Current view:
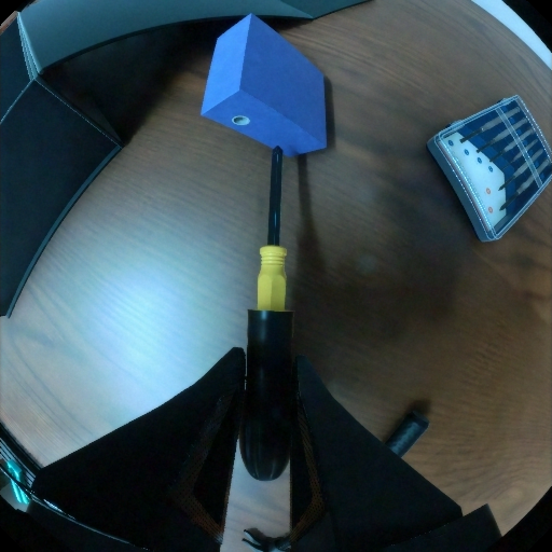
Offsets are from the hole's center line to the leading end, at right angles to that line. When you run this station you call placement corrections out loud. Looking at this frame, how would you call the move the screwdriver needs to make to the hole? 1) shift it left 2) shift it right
1
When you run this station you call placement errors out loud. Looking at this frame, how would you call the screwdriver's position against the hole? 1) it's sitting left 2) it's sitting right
2
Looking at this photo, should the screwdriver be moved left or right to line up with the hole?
It should be moved left.
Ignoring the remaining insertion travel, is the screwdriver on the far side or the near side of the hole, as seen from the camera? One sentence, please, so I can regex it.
It is on the far side.
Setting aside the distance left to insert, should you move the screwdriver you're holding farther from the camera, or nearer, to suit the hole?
Nearer
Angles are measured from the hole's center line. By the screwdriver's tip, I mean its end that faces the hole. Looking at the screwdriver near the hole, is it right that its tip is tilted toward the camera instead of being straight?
No
